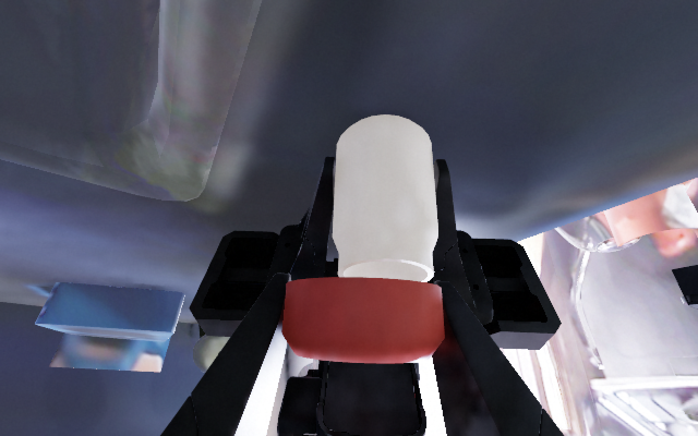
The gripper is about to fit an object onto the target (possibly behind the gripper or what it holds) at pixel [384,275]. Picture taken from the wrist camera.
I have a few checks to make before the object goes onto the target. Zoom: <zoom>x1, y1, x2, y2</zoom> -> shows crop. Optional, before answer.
<zoom>180, 106, 510, 436</zoom>
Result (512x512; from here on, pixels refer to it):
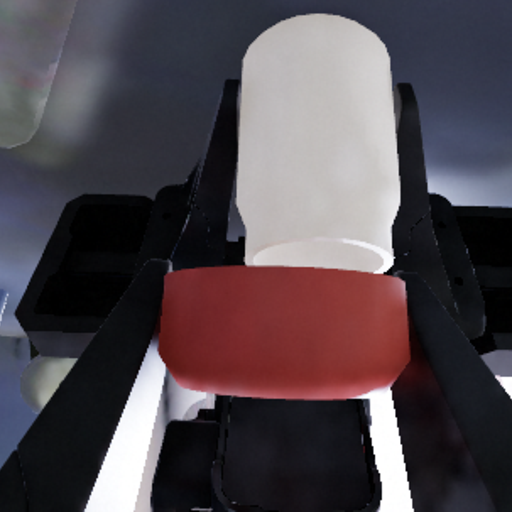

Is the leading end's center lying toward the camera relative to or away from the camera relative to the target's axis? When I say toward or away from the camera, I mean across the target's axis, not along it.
Toward

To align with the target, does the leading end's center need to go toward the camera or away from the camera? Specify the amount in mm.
Away, 23 mm

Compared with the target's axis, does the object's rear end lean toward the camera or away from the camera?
Away

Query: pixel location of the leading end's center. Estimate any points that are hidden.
(282, 282)

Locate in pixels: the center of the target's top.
(317, 263)

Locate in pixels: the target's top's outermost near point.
(320, 237)

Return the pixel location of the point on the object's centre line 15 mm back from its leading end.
(281, 373)

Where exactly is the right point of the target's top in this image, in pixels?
(392, 265)

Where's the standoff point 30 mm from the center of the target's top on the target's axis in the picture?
(319, 408)

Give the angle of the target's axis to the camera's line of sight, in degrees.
72.5°

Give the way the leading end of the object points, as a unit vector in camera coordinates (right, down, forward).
[0.03, -0.94, 0.33]

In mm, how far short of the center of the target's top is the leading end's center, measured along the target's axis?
11 mm

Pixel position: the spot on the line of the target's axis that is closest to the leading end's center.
(318, 311)

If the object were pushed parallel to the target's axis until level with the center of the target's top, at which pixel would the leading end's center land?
(284, 225)

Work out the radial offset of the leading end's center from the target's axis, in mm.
24 mm

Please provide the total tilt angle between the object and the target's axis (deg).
9.1°
